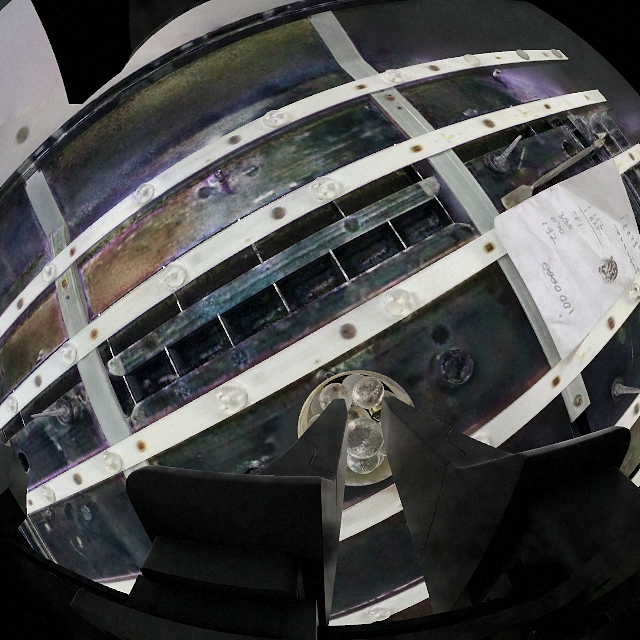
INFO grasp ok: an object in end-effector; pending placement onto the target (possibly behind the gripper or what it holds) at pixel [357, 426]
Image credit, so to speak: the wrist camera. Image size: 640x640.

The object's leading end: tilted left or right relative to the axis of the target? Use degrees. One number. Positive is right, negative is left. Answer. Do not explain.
-0.8

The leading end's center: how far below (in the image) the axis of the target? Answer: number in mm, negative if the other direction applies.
-3.6

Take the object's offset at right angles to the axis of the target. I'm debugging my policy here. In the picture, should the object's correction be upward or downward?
Downward
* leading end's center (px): (362, 437)
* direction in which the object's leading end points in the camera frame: [0.01, 0.12, 0.99]
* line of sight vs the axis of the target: 13.5°

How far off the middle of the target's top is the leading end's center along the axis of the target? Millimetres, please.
Unclear from nearly end-on: about 26 to 43 mm. A side view would help.
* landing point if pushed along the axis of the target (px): (354, 419)
